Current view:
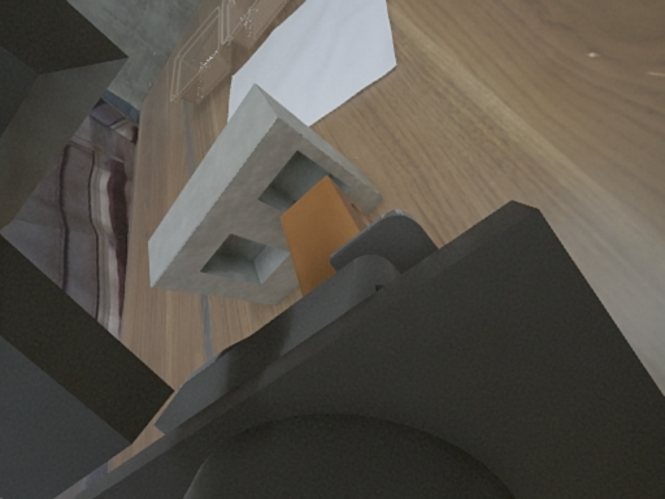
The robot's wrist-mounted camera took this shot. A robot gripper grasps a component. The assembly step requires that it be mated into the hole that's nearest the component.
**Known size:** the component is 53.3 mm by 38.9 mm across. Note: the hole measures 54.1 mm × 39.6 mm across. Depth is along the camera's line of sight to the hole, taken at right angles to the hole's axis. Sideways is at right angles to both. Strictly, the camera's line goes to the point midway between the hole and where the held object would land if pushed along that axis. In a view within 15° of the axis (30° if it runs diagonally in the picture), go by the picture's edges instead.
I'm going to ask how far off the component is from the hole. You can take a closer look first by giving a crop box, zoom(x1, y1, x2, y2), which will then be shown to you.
zoom(240, 120, 410, 290)
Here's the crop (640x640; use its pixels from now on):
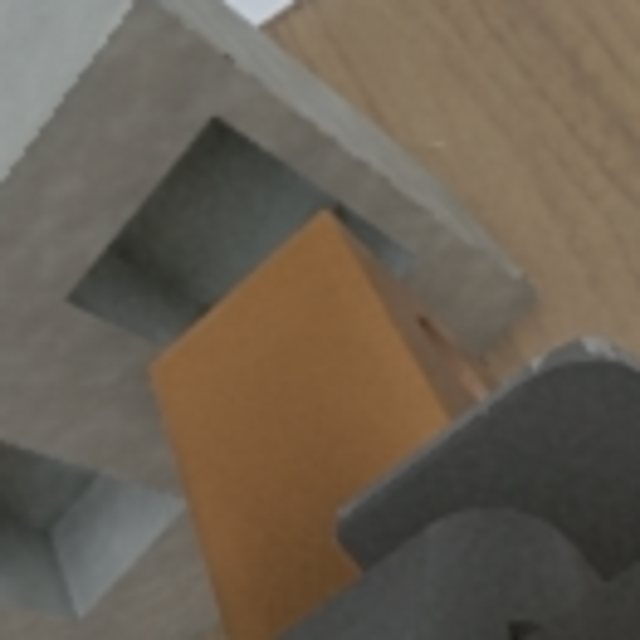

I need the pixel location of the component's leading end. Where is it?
[334, 373]

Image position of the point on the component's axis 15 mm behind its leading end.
[360, 426]

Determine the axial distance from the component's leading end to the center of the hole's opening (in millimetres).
20.4 mm

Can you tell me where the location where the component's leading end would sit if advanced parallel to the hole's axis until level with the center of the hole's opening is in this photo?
[289, 301]

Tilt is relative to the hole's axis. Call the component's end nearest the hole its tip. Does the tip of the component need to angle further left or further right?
Further left

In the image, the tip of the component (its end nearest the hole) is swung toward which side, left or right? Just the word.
right

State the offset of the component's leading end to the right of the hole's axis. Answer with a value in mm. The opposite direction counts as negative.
3.4

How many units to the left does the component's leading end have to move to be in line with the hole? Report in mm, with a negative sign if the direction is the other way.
3.4

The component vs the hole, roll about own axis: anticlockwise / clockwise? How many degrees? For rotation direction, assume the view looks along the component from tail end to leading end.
Clockwise, 7.0°

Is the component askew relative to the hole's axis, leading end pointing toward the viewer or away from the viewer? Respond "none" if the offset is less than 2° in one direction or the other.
Away

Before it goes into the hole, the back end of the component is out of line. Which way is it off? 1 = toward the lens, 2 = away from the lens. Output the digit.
1

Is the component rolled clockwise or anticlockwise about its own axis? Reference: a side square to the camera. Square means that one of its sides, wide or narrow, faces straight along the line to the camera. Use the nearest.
Anticlockwise

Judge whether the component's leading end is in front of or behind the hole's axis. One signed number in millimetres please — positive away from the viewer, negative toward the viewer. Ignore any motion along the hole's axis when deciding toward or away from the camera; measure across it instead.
9.7
